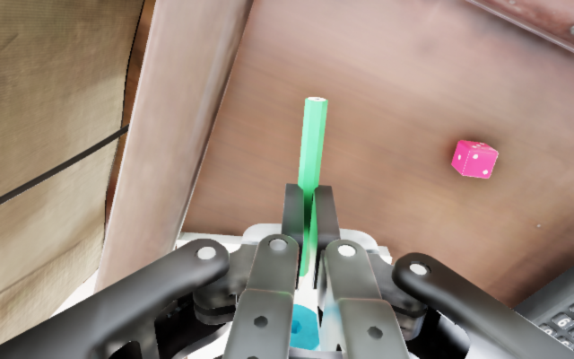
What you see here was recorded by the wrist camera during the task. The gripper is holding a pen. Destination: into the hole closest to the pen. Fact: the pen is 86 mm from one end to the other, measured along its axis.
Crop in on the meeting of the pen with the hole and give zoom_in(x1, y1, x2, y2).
zoom_in(240, 259, 340, 359)
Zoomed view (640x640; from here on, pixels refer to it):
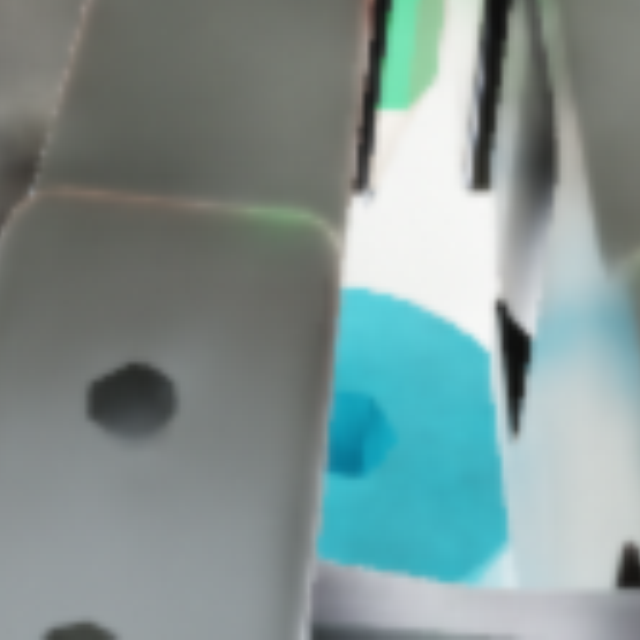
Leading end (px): (365, 207)
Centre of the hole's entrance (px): (338, 432)
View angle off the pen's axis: 49 deg
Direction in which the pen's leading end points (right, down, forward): [-0.07, 0.91, 0.40]
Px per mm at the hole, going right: 13.4
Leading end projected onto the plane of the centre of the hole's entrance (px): (338, 450)
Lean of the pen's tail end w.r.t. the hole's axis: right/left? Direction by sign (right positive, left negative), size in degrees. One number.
0
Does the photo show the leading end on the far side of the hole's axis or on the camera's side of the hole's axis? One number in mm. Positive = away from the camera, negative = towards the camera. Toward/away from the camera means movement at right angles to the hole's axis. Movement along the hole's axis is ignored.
-1.7
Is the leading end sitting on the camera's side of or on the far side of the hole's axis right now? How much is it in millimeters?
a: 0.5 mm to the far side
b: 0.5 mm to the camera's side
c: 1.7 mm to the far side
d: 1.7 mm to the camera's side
d
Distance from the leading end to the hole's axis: 1.7 mm
